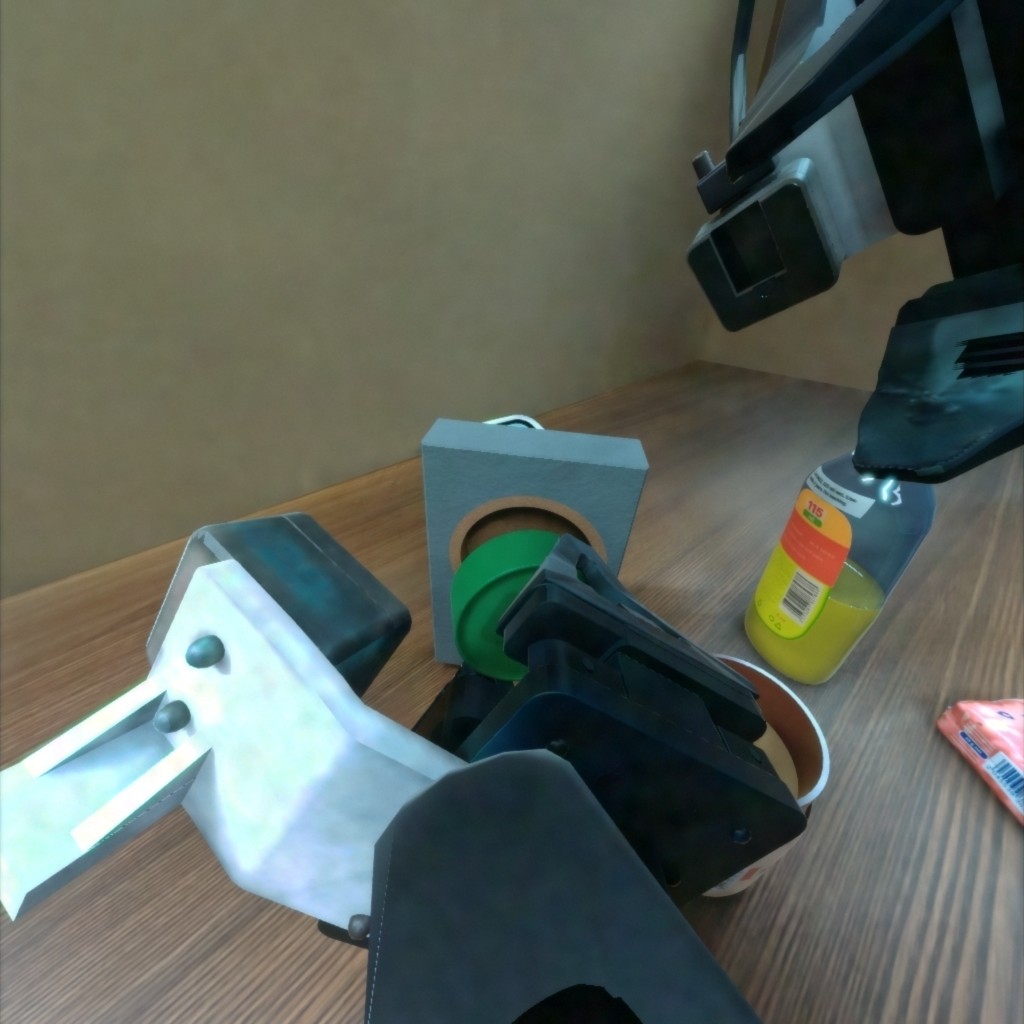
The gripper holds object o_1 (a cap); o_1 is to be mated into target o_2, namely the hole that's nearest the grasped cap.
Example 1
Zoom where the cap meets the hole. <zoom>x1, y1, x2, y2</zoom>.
<zoom>430, 440, 690, 700</zoom>
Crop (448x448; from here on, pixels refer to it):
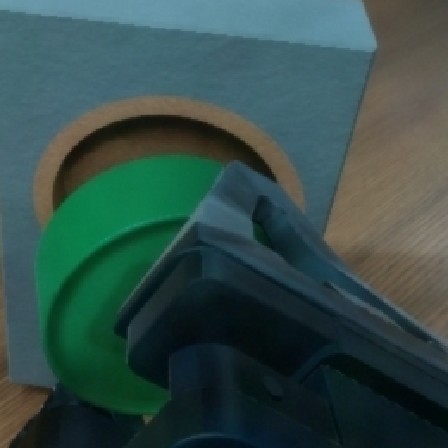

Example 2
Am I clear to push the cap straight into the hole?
No. Swing the cap's back end 16 degrees left and 6 degrees away from the camera, pivoting on its leading end. Then slide it straight in.

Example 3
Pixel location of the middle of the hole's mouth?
(166, 212)

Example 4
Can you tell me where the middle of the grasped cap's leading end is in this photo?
(159, 260)

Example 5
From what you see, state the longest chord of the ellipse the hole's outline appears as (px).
232 px

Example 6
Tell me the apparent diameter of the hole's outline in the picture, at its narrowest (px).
176 px

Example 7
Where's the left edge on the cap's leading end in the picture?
(35, 264)

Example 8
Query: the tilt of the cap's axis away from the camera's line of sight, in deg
41 degrees

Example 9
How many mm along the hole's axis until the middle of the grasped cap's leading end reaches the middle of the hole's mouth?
19.7 mm

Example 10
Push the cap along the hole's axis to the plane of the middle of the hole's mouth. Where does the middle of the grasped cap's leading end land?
(165, 212)
